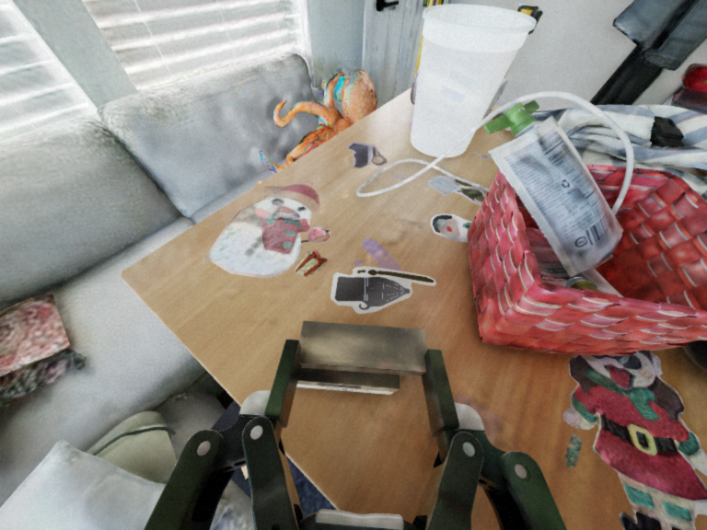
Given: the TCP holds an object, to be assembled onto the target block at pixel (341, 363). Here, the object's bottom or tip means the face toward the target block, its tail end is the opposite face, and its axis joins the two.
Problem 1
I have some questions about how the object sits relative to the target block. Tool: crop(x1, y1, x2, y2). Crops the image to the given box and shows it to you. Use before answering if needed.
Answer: crop(180, 230, 480, 530)
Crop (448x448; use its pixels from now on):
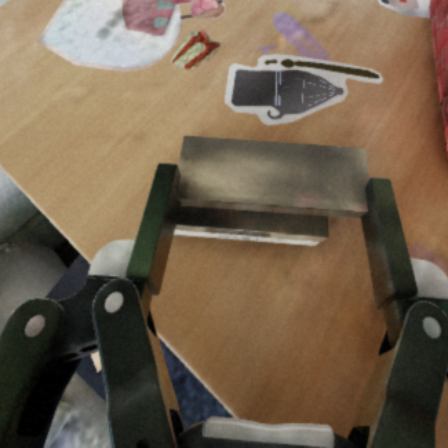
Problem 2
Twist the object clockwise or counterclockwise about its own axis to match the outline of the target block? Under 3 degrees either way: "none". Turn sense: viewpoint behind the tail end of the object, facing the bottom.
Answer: none
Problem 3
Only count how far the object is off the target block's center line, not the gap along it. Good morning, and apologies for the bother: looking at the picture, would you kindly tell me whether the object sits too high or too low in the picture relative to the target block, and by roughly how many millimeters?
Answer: Too high, by 6 mm
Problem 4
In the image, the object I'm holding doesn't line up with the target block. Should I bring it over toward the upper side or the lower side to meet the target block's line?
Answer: lower
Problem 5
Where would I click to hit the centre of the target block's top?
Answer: (240, 198)
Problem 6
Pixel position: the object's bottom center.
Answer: (271, 181)
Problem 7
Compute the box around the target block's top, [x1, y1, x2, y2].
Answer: [146, 163, 329, 238]
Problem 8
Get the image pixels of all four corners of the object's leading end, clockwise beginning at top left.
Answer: (188, 146), (357, 158), (362, 219), (178, 205)
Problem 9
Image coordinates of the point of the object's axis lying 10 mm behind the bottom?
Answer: (272, 174)
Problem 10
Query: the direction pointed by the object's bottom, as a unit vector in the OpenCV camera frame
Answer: [-0.02, 0.55, 0.83]
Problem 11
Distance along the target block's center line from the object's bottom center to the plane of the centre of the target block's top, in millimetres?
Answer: Can't tell exactly from nearly end-on: about 3 to 21 mm. A side view would help.
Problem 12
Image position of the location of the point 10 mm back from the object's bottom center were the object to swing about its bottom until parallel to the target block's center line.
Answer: (272, 174)
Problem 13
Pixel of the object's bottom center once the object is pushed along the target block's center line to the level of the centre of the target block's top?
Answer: (270, 185)
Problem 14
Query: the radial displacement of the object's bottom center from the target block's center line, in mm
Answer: 14
